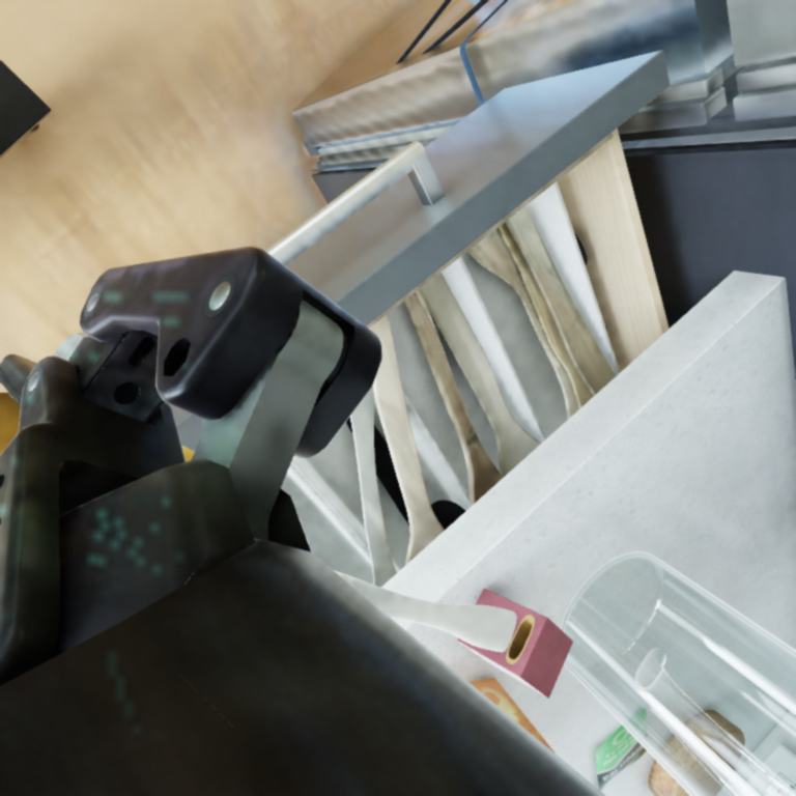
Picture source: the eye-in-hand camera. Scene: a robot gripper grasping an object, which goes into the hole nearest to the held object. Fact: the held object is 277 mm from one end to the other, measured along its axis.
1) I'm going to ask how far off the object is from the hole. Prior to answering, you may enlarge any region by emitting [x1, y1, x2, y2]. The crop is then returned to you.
[410, 540, 600, 730]
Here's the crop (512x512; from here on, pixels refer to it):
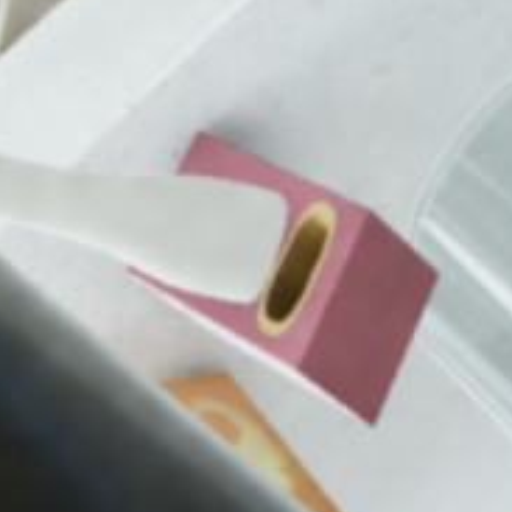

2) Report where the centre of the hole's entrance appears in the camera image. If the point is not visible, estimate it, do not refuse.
[297, 267]

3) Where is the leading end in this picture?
[268, 248]

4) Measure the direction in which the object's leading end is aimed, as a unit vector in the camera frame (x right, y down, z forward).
[0.65, 0.39, 0.65]

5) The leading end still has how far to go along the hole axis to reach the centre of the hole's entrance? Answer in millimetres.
18 mm

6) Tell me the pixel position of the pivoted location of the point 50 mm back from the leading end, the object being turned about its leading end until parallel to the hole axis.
[146, 147]

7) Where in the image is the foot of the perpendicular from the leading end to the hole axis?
[258, 235]

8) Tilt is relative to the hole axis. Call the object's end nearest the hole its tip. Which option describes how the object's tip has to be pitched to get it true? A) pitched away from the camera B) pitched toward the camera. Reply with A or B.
B

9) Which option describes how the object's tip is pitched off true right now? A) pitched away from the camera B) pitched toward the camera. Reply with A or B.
A

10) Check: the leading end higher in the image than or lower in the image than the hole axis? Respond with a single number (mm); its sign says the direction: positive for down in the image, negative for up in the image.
1

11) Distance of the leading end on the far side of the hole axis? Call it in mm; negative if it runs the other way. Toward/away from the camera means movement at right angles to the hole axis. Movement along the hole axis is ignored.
-4

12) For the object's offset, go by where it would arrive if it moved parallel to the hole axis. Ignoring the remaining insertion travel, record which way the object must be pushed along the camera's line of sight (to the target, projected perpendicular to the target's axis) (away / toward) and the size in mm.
Away, 4 mm

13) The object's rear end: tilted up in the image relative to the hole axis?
no

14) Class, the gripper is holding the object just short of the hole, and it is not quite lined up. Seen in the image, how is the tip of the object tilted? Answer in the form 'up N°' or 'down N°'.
up 14°
